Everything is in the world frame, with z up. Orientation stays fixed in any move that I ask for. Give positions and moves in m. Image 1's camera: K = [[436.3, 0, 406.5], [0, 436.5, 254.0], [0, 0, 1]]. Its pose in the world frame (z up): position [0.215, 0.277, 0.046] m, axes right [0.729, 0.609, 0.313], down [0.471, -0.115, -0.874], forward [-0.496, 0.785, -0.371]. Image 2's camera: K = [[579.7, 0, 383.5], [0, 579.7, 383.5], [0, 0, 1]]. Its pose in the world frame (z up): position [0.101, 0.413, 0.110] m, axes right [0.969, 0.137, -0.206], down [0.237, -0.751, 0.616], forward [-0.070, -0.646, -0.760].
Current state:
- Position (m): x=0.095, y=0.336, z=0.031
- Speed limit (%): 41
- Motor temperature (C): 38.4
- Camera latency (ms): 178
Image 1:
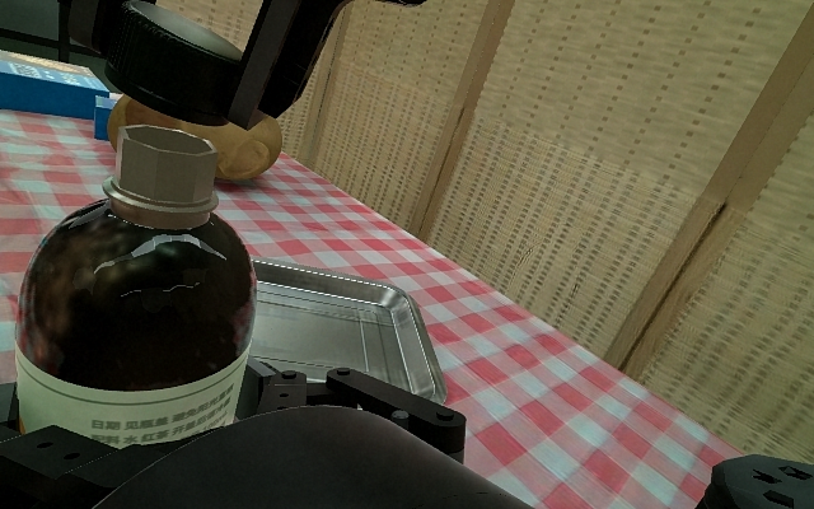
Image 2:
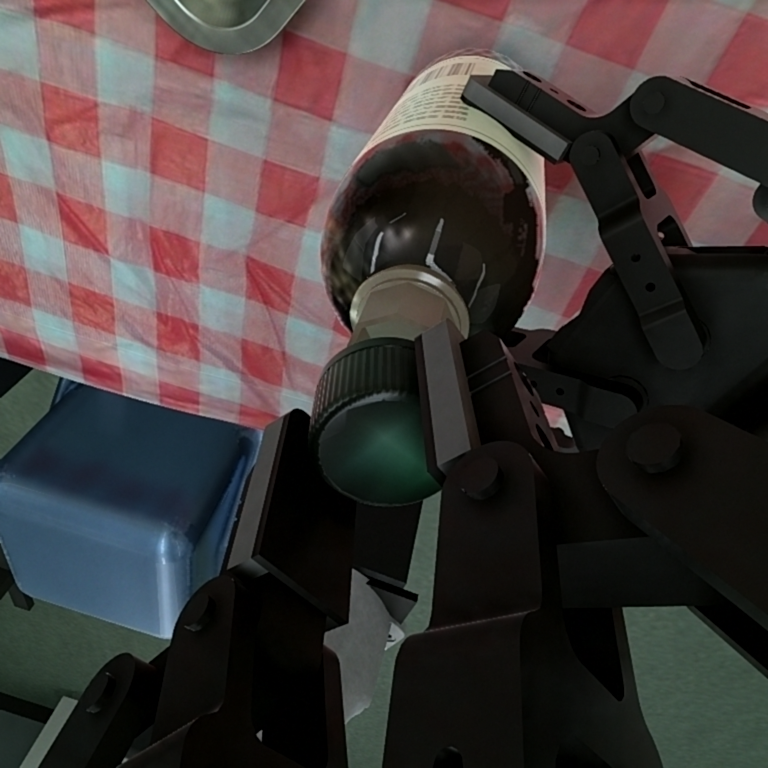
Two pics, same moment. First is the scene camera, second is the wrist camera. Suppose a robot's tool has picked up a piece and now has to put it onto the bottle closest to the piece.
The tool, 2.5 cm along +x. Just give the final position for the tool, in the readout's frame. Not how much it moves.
x=0.120, y=0.336, z=0.031
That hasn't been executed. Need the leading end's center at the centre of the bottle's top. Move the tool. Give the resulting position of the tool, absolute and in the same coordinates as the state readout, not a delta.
x=0.095, y=0.337, z=0.019
